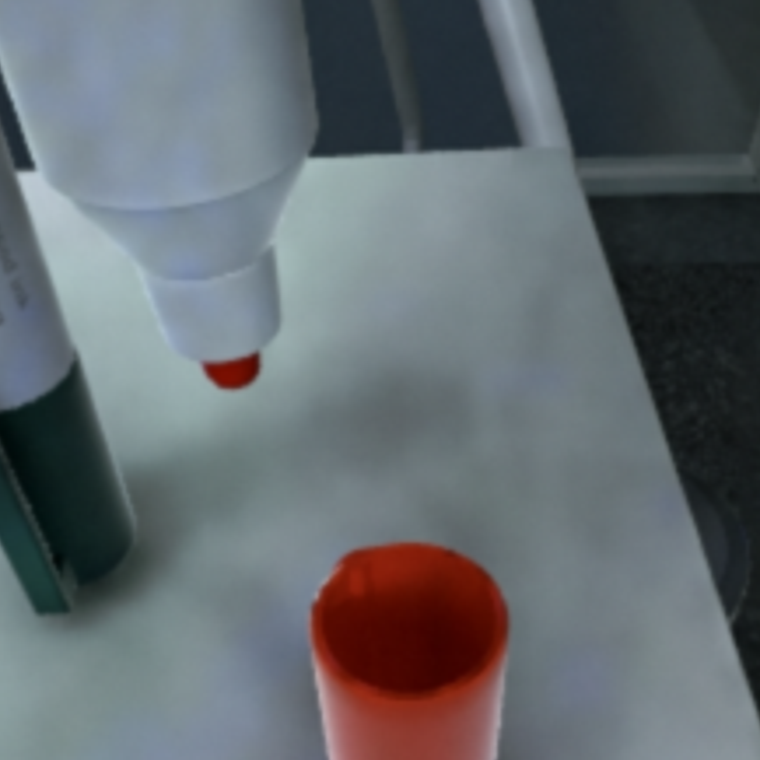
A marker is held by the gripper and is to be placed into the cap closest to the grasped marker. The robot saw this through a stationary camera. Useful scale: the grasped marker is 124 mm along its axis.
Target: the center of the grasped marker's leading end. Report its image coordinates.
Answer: (236, 382)
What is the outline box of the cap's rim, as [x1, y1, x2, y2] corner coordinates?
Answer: [321, 549, 496, 694]
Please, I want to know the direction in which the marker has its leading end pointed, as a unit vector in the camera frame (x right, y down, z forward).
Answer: [0.04, 0.67, 0.74]
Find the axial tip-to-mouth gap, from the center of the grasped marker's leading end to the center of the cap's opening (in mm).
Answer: 27
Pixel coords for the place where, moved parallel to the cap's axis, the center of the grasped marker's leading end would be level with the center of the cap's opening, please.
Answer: (283, 621)
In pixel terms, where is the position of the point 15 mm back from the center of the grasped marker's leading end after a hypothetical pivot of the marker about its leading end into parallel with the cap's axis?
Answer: (195, 167)
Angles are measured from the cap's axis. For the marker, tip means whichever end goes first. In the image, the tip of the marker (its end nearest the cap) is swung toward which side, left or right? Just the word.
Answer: right
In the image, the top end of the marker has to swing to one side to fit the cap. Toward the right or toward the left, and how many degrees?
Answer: Toward the right, 3°
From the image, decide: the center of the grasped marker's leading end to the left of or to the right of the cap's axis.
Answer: left
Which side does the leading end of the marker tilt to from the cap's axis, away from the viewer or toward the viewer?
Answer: toward
